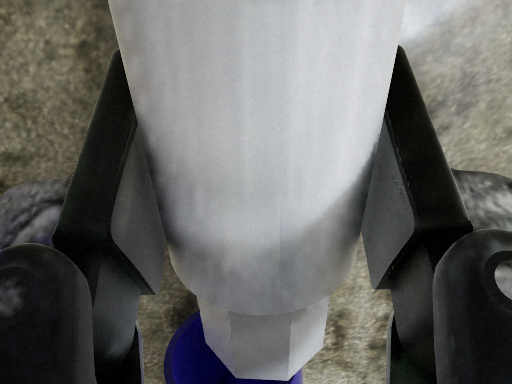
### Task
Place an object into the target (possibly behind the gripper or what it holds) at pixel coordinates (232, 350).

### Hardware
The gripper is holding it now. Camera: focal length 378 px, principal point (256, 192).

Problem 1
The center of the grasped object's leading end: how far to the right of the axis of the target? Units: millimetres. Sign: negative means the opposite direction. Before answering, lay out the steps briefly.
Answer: Leading end at (264, 323), target at (232, 350)
Gap along the axis ≈ 7.4 mm
Pushed straight in, it lands at (267, 342)
Its miss has a component of 36.1 px to the right
Scale that way ≈ 3.79 px/mm
Offset = 36.1 / 3.79 = 9.5 mm
=> +9.5
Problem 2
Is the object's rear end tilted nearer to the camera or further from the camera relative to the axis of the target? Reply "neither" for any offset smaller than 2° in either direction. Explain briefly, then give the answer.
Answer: Leading end at (264, 323)
50 mm back along its center line: (261, 159)
If it were straight, that would be at (237, 144)
The difference has a component of 16.1 px nearer to the camera
At about 2.36 px/mm, that's 16.1 / 2.36 = 6.8 mm
Its rear end leans asin(6.8 / 50) = 8° that way, so its leading end points further from the camera
=> Nearer
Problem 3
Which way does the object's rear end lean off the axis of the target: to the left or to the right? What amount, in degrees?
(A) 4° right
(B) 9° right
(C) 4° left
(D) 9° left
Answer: A
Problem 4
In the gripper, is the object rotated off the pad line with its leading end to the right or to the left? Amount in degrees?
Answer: 0°
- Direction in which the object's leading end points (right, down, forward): [0.03, 0.79, 0.62]
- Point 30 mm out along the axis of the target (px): (212, 264)
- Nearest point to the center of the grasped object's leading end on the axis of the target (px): (227, 331)
